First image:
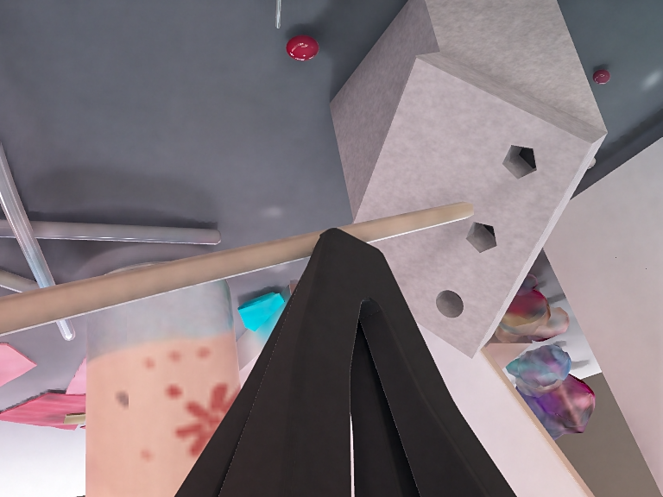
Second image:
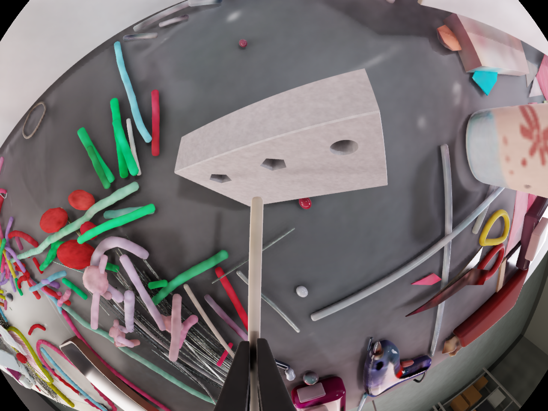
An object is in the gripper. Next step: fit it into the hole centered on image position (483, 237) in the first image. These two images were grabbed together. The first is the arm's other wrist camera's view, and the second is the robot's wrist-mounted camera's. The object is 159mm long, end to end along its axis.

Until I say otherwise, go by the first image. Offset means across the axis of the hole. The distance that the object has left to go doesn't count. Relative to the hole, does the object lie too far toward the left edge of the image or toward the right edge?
It lies too far toward the left edge.
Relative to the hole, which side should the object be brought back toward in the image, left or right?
Right
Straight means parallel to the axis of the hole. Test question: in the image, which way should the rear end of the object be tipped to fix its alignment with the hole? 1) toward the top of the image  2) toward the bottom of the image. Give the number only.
2
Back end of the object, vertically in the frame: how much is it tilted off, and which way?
8°, up
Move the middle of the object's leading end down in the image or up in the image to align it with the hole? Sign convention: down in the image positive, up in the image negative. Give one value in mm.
+10.4
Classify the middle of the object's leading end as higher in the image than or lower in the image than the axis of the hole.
higher
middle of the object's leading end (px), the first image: [469, 209]
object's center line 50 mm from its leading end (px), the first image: [361, 235]
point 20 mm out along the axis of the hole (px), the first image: [454, 259]
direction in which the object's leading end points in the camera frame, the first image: [0.61, -0.15, 0.78]
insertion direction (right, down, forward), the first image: [0.55, -0.30, 0.78]
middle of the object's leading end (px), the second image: [257, 196]
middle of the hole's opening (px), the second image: [273, 163]
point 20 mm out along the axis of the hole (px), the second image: [272, 222]
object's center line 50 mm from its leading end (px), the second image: [254, 329]
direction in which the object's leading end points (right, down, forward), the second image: [0.03, -0.99, 0.13]
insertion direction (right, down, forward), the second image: [0.01, -0.96, 0.29]
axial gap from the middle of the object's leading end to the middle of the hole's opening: 8.7 mm
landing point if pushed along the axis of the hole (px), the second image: [257, 174]
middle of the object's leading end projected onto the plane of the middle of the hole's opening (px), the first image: [481, 201]
